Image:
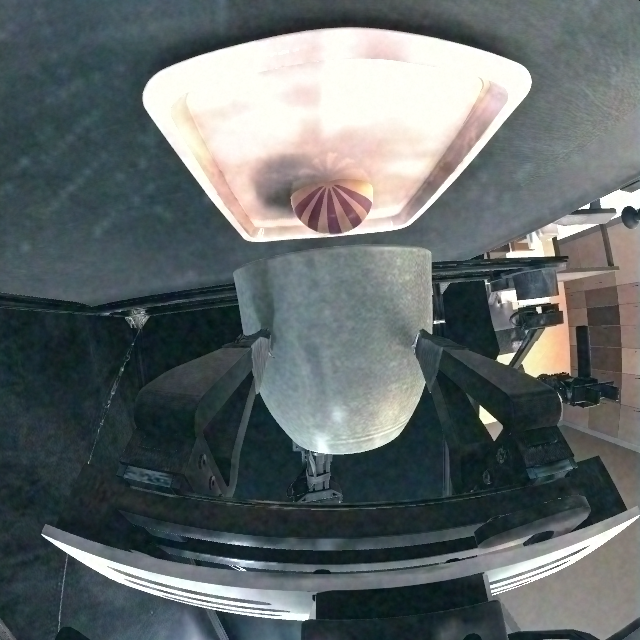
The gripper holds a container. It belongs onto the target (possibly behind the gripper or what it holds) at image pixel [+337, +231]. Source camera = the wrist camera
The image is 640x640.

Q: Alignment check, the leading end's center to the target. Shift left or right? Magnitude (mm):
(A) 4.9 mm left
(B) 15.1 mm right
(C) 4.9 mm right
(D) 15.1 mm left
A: C
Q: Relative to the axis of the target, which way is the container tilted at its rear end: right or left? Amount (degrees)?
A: Left, 1°
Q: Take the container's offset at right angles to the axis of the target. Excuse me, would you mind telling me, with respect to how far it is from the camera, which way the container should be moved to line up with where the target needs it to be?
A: Farther from the camera
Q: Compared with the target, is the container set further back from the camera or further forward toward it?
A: Further forward
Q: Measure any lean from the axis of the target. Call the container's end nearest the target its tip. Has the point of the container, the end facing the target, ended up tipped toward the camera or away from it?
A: Toward the camera
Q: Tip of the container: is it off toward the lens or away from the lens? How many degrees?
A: Toward the lens, 5°
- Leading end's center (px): (333, 261)
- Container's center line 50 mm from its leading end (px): (340, 339)
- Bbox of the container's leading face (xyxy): [234, 242, 430, 274]
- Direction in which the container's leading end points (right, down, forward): [-0.09, -0.99, -0.06]
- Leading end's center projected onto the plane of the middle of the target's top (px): (329, 229)
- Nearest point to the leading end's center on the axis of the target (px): (340, 263)
